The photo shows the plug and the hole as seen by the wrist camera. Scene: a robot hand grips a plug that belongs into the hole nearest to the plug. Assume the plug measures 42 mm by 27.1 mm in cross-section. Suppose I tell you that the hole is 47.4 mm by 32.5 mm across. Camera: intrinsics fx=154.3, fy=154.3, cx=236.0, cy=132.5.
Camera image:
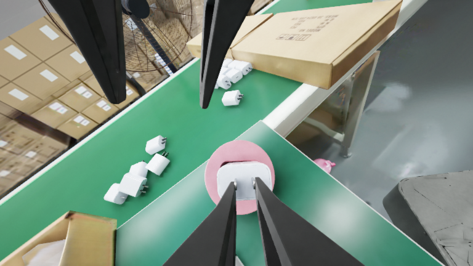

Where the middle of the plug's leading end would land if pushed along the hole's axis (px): (241, 174)
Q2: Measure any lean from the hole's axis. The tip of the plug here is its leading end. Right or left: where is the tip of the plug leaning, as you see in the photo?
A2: right
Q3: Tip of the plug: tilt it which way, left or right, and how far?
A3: 14° to the left
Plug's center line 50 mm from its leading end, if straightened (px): (261, 175)
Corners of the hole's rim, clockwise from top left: (219, 161), (260, 158), (263, 188), (220, 193)
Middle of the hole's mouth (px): (241, 175)
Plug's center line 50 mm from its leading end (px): (244, 183)
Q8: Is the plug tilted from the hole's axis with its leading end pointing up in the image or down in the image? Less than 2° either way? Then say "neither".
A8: Up
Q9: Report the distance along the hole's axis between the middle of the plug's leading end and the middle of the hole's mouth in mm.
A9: Hard to tell when looking along the axis: roughly 0 to 10 mm. A look from the side would settle it.
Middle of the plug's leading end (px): (243, 175)
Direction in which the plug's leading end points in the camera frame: [0.03, 0.14, 0.99]
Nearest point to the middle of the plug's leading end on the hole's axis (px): (243, 175)
